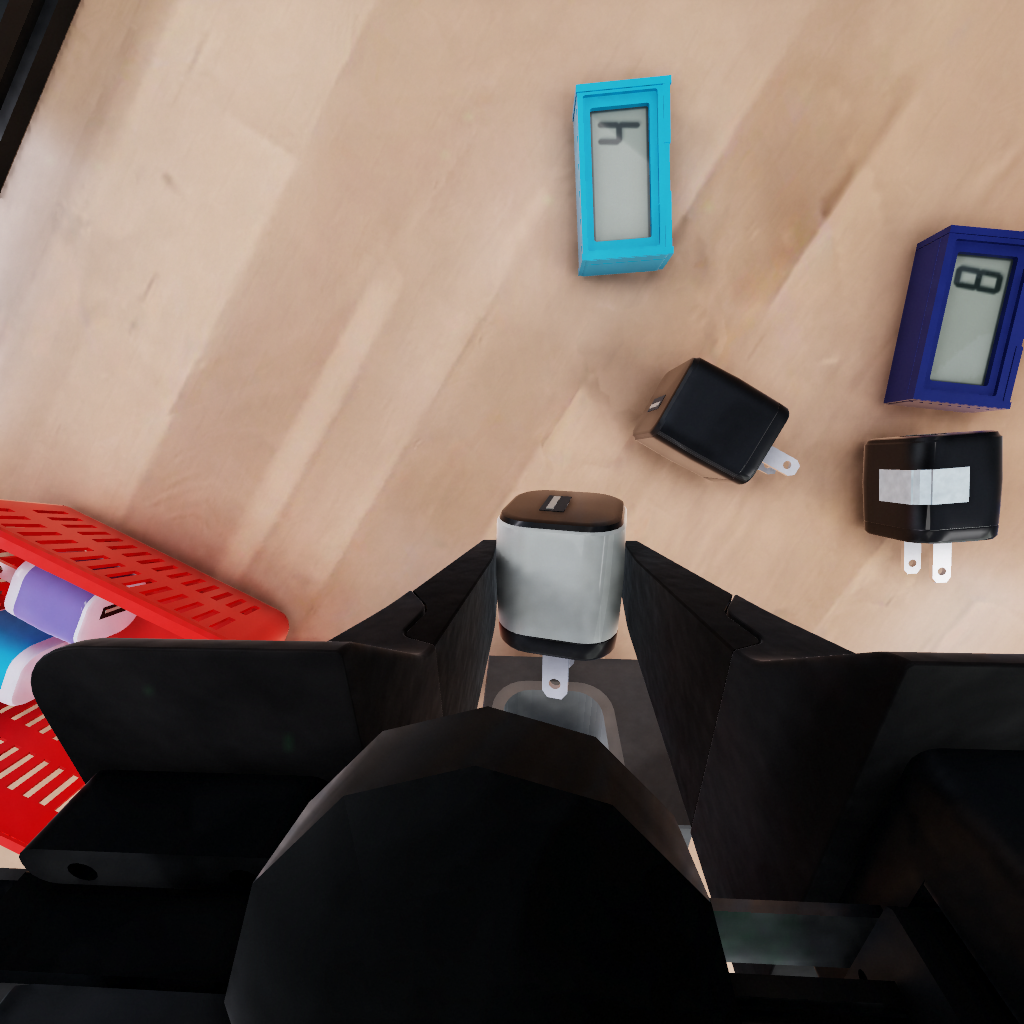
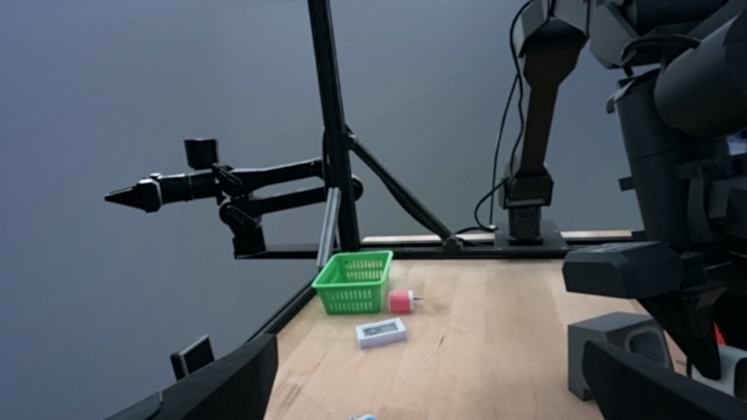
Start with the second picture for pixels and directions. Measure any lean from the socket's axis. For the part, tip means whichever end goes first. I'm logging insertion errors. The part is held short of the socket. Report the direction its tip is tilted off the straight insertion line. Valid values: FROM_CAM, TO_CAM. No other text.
TO_CAM
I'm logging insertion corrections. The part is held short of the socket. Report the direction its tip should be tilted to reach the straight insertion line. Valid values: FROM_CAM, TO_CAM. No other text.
FROM_CAM
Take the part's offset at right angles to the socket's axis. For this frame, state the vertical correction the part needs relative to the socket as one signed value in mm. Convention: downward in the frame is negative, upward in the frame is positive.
-5.1 mm
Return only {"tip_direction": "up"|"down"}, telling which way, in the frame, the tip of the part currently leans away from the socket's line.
{"tip_direction": "up"}
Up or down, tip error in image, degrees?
Up 9°
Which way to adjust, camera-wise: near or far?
Far.
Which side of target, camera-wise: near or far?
Near.
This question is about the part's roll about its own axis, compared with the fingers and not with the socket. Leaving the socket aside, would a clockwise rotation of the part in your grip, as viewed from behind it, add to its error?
Yes
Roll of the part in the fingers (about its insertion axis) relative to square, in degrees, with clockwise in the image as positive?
13°
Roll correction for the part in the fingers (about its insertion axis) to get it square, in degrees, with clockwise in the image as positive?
-13°
